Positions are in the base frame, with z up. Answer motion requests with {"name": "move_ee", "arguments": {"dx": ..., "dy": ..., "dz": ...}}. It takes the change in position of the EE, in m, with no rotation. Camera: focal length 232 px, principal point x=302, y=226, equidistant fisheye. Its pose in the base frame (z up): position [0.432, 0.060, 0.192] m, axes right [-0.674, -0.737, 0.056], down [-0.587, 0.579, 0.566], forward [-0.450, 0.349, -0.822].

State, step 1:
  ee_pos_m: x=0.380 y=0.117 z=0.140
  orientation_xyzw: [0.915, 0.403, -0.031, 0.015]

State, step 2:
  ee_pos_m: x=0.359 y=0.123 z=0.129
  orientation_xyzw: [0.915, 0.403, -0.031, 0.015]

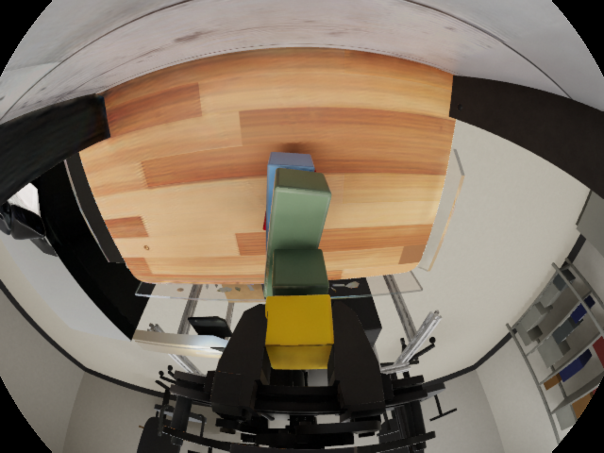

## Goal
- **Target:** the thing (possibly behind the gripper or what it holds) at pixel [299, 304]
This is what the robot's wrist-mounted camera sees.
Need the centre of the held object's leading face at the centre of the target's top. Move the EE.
{"name": "move_ee", "arguments": {"dx": -0.001, "dy": 0.001, "dz": -0.006}}
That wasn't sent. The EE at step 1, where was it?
x=0.380 y=0.117 z=0.140
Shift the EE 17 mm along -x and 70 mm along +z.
{"name": "move_ee", "arguments": {"dx": -0.017, "dy": 0.000, "dz": 0.070}}
